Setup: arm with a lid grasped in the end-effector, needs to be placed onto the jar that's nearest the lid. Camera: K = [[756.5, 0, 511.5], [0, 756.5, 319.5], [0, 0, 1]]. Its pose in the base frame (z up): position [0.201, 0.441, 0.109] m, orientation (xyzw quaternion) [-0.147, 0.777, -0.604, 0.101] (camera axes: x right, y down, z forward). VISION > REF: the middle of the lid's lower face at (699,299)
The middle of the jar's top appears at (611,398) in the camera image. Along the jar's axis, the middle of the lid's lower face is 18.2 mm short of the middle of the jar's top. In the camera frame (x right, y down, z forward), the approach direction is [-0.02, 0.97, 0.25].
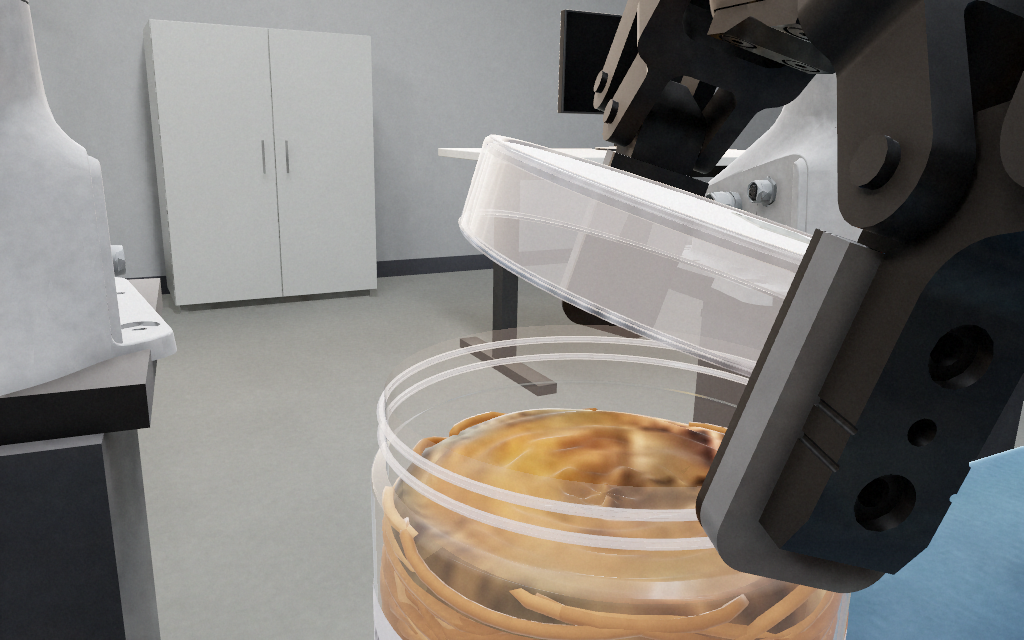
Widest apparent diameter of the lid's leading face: 545 px
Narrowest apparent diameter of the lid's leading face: 85 px
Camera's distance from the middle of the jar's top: 13.3 cm

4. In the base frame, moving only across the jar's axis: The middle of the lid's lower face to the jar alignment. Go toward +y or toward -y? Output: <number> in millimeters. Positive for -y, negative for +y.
-3

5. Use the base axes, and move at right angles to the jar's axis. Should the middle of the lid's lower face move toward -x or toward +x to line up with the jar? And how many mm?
+x, 13 mm
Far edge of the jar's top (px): (624,337)

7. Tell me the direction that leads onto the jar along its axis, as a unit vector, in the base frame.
[0.00, 0.00, -1.00]
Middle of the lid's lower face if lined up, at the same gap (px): (617,295)
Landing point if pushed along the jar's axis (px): (690,403)

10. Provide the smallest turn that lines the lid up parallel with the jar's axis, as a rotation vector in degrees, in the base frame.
[-5, 16, 0]
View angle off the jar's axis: 69.9°

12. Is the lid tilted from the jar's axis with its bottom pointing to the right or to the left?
Left
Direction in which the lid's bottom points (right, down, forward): [-0.31, 0.92, 0.26]
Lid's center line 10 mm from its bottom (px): (722,242)
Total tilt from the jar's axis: 16.7°
